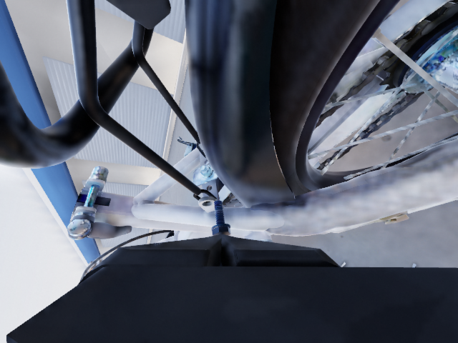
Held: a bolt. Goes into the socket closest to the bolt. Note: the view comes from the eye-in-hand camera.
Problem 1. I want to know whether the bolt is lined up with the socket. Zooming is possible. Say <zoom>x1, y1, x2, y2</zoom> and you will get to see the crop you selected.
<zoom>160, 180, 260, 280</zoom>
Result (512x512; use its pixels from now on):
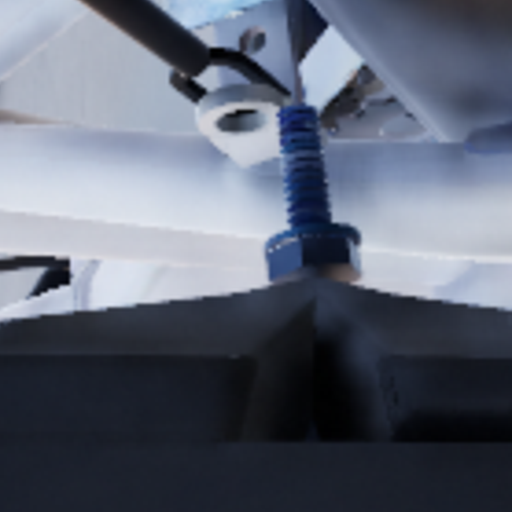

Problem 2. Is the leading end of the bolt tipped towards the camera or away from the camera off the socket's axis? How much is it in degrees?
0 deg

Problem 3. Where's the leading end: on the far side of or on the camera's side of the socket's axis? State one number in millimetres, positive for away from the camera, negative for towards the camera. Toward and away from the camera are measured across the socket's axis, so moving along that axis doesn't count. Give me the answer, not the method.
-5

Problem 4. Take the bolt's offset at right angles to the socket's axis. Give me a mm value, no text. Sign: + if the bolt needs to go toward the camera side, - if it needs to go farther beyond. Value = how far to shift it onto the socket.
-5

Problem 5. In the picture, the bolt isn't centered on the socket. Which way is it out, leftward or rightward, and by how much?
Rightward, 7 mm

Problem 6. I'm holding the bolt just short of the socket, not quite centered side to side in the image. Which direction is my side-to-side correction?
Leftward.
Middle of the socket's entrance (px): (242, 121)
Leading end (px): (297, 114)
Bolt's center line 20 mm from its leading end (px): (314, 265)
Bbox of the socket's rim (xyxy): [215, 109, 268, 133]
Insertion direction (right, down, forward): [-0.14, -0.79, 0.59]
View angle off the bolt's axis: 63 deg
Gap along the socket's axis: 2 mm
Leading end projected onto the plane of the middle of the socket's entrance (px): (295, 98)
